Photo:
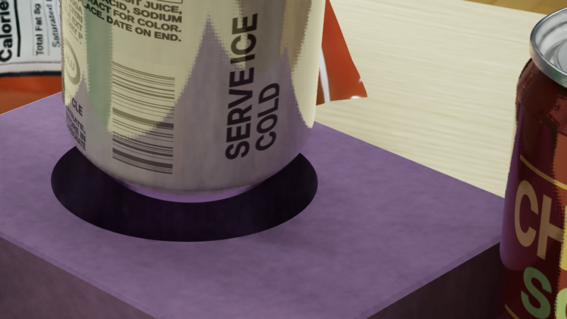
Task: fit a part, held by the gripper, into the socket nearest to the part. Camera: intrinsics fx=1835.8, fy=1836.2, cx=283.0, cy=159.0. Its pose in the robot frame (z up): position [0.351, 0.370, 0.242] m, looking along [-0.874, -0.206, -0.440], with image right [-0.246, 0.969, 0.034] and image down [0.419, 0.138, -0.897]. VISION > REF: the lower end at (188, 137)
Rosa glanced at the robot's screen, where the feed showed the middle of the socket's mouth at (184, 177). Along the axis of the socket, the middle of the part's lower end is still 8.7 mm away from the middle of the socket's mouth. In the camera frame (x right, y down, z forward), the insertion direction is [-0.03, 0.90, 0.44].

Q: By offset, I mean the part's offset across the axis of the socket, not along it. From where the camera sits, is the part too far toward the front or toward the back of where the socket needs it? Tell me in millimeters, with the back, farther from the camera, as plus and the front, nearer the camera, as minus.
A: +4 mm

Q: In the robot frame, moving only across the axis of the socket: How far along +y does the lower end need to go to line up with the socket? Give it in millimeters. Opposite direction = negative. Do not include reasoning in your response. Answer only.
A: 0

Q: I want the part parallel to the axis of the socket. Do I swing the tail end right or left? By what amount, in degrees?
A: 1° left

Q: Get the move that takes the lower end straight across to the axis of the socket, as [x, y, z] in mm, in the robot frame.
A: [3.7, 0.5, 0.0]

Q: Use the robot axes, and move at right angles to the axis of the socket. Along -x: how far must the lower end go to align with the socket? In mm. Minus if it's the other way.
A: -4

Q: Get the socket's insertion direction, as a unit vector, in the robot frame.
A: [0.00, 0.00, -1.00]

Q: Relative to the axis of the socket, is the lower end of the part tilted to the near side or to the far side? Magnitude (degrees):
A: 15° to the far side

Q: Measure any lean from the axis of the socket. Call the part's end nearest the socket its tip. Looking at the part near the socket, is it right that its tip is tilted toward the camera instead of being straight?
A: No
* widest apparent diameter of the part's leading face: 203 px
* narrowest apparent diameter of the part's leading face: 131 px
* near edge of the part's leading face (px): (186, 205)
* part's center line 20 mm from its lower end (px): (190, 69)
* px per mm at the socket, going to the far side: 1.9
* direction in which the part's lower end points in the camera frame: [-0.06, 0.76, 0.65]
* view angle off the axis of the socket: 63°
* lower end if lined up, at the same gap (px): (185, 143)
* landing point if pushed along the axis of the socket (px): (187, 170)
